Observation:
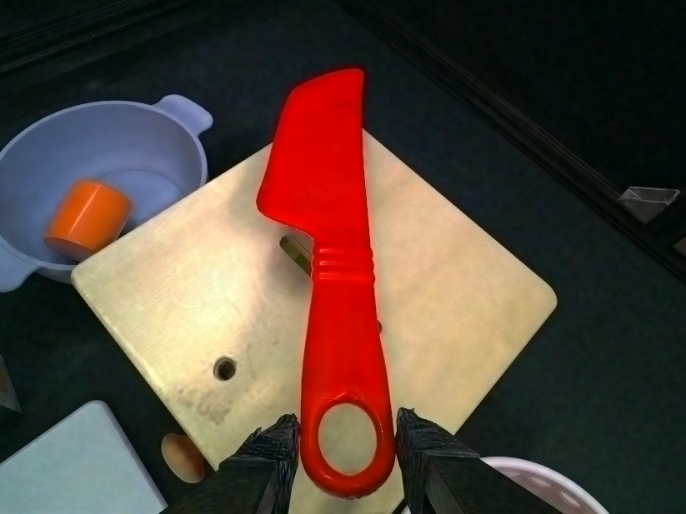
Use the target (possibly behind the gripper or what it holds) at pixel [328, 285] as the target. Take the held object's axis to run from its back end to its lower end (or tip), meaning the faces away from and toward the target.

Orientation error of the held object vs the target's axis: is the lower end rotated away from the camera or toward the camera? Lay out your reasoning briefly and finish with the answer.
If it were straight, the held object would be seen about 32° from end-on
It's seen about 44° from end-on
Its back end leans 44 - 32 = 12° away from the camera, so its lower end points toward the camera
Answer: Toward
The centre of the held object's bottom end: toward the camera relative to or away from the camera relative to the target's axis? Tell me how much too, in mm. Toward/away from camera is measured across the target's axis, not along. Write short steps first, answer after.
Lower end at [343, 209], target at [328, 285]
Gap along the axis ≈ 31.5 mm
Pushed straight on, it lands at [336, 246]
Its miss has a component of 39.5 px away from the camera
Scale that way ≈ 2.09 px/mm
Offset = 39.5 / 2.09 = 18.9 mm
Answer: 18.9 mm away
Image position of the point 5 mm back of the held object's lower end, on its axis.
[345, 200]
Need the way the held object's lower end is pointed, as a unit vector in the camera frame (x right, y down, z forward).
[-0.13, 0.71, 0.70]
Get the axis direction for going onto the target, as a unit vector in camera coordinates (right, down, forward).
[-0.14, 0.55, 0.82]
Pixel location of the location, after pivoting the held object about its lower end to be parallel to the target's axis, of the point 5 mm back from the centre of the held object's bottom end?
[345, 202]
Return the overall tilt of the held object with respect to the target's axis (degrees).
12
